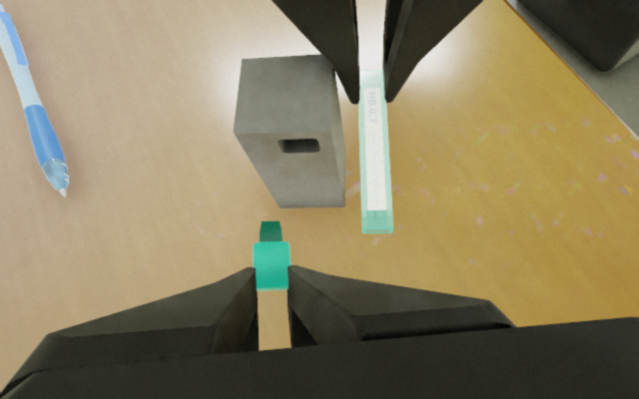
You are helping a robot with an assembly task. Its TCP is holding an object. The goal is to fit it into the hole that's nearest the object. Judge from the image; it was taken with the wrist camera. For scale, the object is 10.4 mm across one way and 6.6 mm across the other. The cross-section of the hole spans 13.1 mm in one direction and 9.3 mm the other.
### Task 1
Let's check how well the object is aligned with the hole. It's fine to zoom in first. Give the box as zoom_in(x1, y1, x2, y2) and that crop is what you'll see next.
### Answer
zoom_in(160, 50, 390, 280)
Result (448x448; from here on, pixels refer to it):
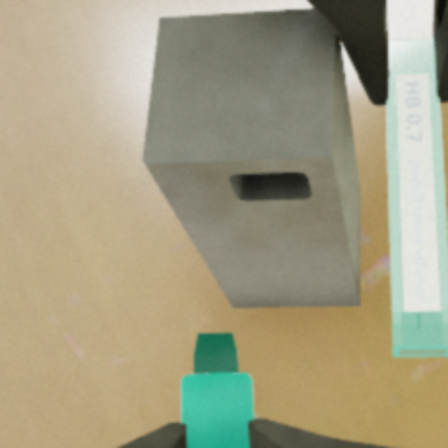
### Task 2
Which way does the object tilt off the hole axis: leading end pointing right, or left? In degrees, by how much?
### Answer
Left, 6°
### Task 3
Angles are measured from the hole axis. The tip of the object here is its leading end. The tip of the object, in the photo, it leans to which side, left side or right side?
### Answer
left
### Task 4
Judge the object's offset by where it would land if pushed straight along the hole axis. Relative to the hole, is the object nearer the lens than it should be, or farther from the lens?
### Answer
Nearer
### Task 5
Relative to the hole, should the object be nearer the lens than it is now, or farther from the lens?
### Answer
Farther
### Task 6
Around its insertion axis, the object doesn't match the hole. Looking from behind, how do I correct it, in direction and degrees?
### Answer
Counter-clockwise by 13°
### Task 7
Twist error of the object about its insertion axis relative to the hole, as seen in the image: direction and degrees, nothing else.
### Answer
clockwise 13°
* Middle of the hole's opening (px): (271, 187)
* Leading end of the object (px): (215, 335)
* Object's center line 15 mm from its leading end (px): (217, 434)
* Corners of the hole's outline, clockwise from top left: (226, 174), (306, 172), (313, 198), (238, 201)
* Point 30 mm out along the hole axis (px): (261, 360)
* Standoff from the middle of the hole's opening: 27.3 mm
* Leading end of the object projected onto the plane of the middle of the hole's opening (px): (227, 176)
